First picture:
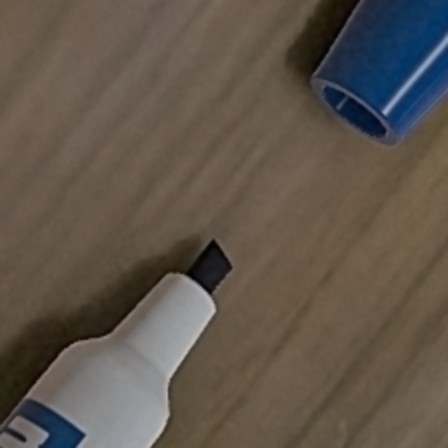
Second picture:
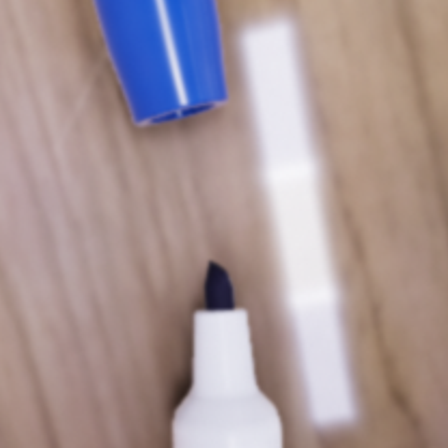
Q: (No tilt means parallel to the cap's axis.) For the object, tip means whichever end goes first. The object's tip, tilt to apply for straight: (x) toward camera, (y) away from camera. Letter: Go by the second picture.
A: x
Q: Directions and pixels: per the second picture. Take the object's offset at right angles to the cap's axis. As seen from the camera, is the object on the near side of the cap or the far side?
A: far
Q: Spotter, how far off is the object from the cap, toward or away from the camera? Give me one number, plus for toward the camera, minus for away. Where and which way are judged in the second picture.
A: -4.4 mm
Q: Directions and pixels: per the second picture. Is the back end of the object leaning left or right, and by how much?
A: Left, 10.4°
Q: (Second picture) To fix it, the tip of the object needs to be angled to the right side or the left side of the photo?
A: It needs to be angled to the left side.
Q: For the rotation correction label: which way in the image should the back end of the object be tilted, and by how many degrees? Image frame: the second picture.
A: Right, 10.4°
